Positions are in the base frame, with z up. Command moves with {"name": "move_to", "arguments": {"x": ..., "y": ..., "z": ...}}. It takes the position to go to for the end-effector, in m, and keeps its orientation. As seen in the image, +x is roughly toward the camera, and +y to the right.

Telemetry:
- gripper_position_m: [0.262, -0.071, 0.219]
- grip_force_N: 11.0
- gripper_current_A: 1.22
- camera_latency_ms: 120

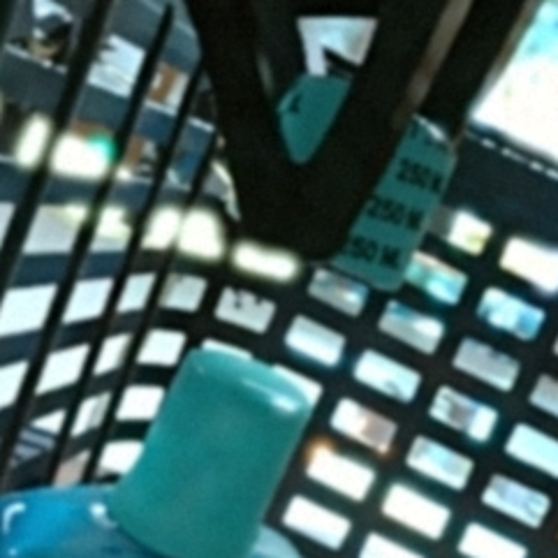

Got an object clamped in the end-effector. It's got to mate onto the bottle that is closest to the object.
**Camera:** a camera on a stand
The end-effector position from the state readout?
[0.262, -0.071, 0.219]
